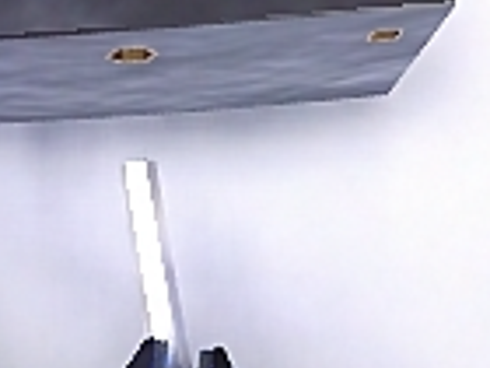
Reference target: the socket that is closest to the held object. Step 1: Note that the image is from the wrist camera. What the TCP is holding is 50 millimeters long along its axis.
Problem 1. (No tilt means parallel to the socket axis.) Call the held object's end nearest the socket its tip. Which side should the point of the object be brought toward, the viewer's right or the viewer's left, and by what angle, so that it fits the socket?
The viewer's right, 6°

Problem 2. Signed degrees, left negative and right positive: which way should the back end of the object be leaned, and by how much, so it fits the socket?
-6°

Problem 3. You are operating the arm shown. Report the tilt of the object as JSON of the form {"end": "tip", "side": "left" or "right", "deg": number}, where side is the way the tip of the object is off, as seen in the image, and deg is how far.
{"end": "tip", "side": "left", "deg": 6}

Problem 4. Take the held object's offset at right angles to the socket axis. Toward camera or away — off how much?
6 mm away from the camera.
